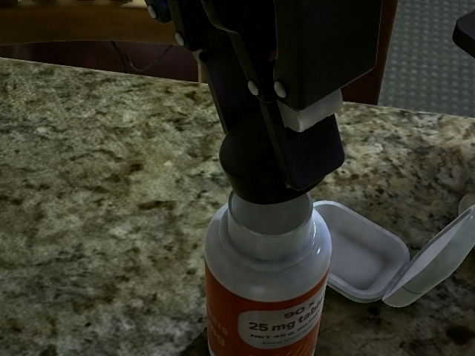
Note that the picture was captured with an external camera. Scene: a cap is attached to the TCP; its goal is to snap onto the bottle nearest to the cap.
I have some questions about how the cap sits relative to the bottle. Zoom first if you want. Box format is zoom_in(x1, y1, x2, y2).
zoom_in(190, 90, 360, 260)
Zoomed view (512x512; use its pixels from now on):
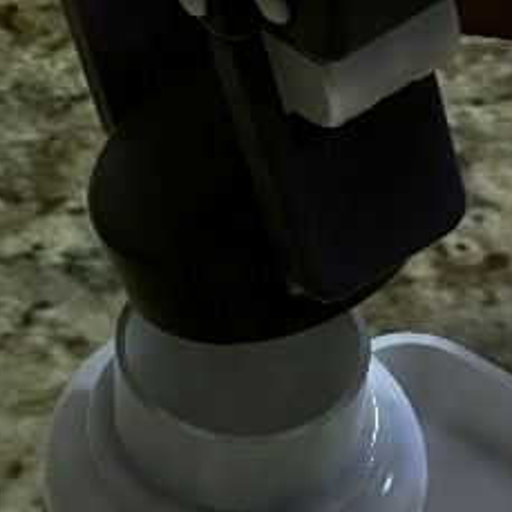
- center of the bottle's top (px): [242, 342]
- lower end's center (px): [277, 230]
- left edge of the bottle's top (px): [113, 332]
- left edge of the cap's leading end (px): [124, 263]
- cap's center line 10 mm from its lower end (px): [251, 170]
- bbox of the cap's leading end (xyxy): [123, 124, 436, 347]
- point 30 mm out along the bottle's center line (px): [253, 176]
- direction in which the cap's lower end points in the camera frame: [0.34, 0.72, 0.61]
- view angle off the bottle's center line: 39 degrees
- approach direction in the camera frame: [-0.01, 0.66, 0.75]
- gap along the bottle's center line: 11.9 mm
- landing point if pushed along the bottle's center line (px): [272, 293]
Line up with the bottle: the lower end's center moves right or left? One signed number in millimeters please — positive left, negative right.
3.3
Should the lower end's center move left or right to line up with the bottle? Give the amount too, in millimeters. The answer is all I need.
3.3 mm left
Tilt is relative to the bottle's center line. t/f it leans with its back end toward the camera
false
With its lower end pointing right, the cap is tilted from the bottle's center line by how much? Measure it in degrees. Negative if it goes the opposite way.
21
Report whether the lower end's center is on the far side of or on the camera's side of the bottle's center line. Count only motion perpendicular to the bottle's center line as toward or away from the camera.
far side
